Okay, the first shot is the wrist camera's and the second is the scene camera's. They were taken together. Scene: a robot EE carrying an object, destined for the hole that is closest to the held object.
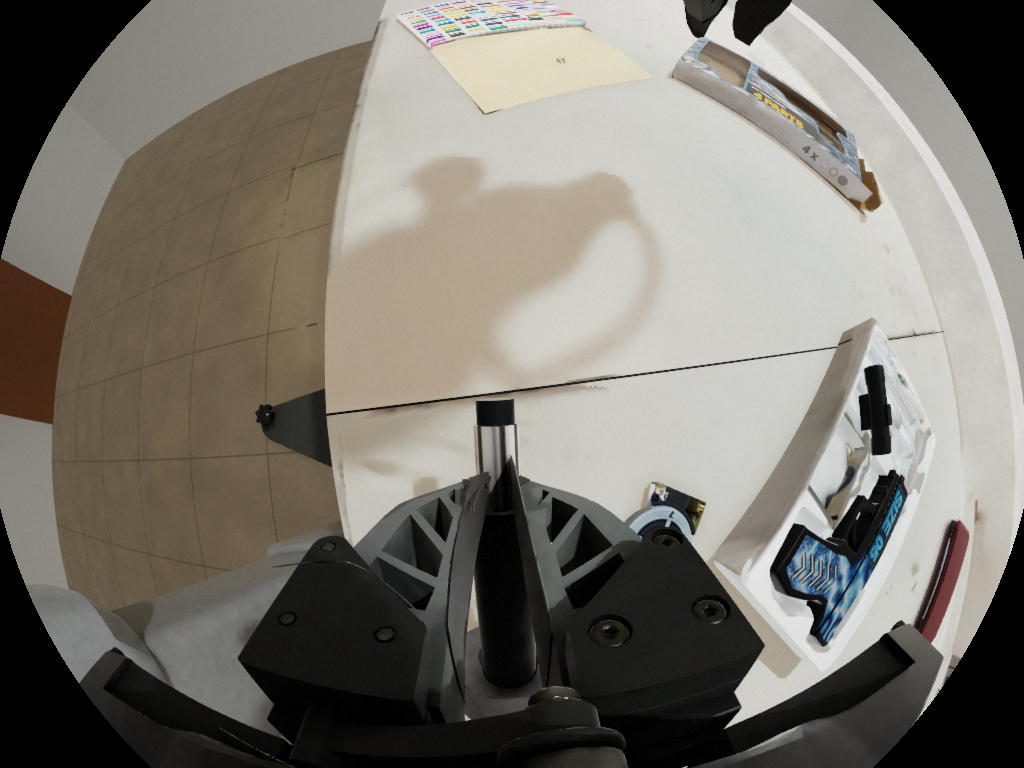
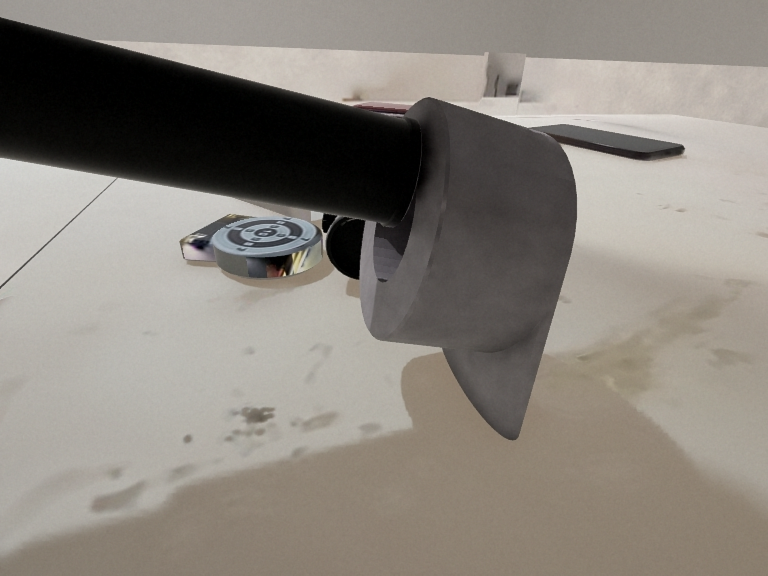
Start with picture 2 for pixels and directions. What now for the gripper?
Move the object 10.6 mm toward the bottom of the picture and 2.5 mm further from the camera. Then push it straight in.
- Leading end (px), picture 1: [510, 670]
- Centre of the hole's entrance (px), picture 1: [509, 655]
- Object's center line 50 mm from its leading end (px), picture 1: [504, 580]
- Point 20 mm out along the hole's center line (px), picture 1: [507, 624]
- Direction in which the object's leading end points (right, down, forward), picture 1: [0.04, 1.00, 0.02]
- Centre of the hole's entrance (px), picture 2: [391, 222]
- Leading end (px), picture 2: [402, 175]
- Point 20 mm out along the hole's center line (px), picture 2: [305, 204]
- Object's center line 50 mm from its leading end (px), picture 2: [146, 121]
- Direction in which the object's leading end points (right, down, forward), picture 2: [0.95, 0.12, 0.28]
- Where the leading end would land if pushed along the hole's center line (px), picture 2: [405, 175]
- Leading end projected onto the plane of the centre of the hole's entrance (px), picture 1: [510, 671]
